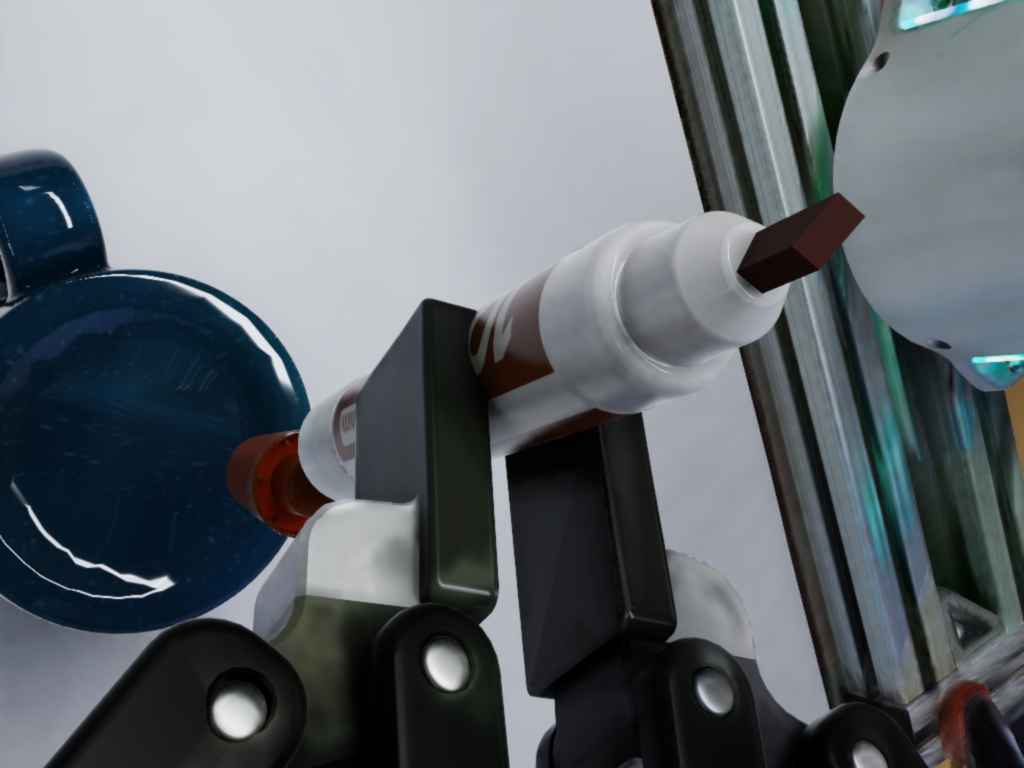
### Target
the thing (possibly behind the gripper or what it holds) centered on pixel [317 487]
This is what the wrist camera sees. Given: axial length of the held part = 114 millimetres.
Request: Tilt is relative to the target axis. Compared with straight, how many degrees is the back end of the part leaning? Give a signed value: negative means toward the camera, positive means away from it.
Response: -6.4°

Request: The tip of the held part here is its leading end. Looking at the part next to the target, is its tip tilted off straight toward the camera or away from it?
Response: Its tip is tilted off away from the camera.

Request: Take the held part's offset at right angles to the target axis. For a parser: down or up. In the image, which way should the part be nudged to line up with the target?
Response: down

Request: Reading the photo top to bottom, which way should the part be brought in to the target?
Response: Toward the bottom

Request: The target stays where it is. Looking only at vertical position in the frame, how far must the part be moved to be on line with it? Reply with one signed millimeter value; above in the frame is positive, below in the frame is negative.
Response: -7.4 mm

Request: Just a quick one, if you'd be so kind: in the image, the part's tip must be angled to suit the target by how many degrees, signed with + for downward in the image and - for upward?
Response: -11.1°

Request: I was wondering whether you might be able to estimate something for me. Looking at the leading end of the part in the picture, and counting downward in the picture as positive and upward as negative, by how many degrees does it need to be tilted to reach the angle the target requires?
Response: -11.1°

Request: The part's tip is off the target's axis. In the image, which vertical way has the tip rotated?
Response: Down
